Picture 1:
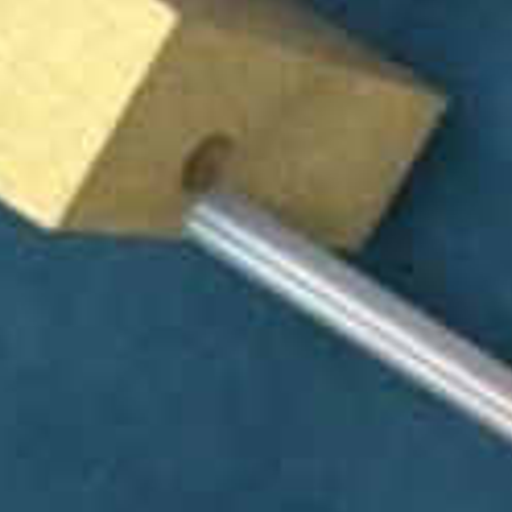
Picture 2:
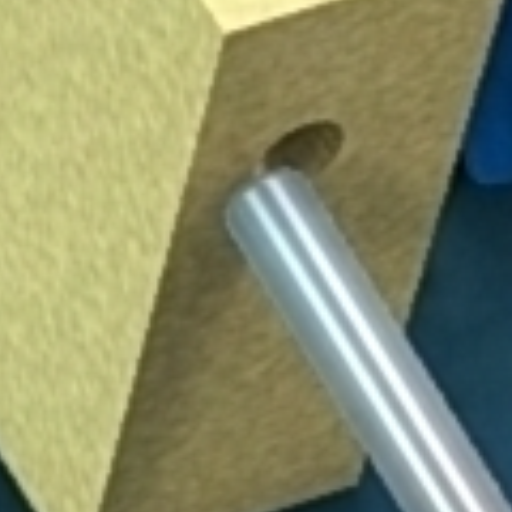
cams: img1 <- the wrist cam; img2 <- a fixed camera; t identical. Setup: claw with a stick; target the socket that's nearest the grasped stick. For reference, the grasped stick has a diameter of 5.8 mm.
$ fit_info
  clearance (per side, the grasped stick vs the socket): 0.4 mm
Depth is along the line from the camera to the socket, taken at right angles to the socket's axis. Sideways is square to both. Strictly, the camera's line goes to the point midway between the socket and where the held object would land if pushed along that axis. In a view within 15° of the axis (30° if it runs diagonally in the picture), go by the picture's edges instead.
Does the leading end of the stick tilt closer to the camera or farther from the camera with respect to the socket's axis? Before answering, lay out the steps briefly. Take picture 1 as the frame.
If it were straight, the stick would be seen about 62° from end-on
It's seen about 65° from end-on
Its back end leans 65 - 62 = 3° farther from the camera, so its leading end points closer to the camera
Answer: Closer
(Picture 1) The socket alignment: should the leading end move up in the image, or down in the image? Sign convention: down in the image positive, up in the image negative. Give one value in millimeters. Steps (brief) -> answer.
Leading end at (199, 207), socket at (206, 161)
Gap along the axis ≈ 2.0 mm
Pushed straight in, it lands at (183, 196)
Its miss has a component of 42.1 px down in the image
Scale that way ≈ 10.58 px/mm
Offset = 42.1 / 10.58 = 4.0 mm
Answer: -4.0
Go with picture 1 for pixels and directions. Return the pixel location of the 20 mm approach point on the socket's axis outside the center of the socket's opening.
(376, 271)
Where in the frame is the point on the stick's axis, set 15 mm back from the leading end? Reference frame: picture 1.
(330, 290)
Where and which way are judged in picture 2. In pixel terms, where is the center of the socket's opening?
(298, 156)
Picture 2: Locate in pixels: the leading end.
(260, 192)
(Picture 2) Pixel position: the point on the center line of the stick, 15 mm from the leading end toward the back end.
(372, 372)
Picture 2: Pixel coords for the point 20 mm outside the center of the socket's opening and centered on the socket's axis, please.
(452, 385)
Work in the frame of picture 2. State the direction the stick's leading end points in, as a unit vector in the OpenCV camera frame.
[-0.43, -0.76, 0.50]
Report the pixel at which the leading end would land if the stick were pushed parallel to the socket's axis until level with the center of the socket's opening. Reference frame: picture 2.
(245, 169)
